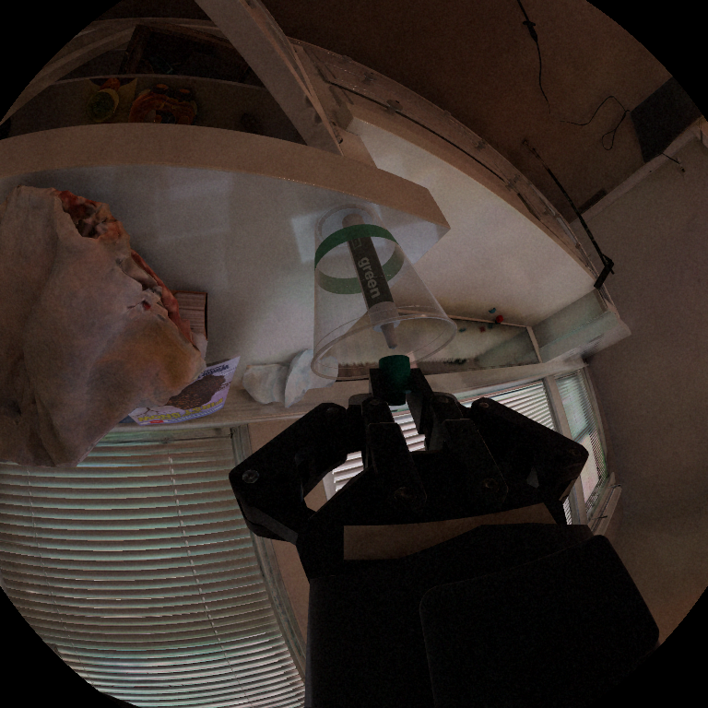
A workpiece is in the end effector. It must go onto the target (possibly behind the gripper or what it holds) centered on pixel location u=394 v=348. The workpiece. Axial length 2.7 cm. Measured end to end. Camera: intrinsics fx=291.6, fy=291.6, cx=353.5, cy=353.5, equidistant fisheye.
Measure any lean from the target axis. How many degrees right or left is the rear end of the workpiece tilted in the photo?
12° left.
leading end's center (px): (393, 358)
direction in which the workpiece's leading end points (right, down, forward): [-0.02, -0.95, 0.31]
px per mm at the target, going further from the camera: 0.5
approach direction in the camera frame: [-0.23, -0.91, 0.34]
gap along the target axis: 6.2 mm
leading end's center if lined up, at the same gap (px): (396, 358)
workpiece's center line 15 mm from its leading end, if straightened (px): (400, 382)
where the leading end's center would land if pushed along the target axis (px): (391, 349)
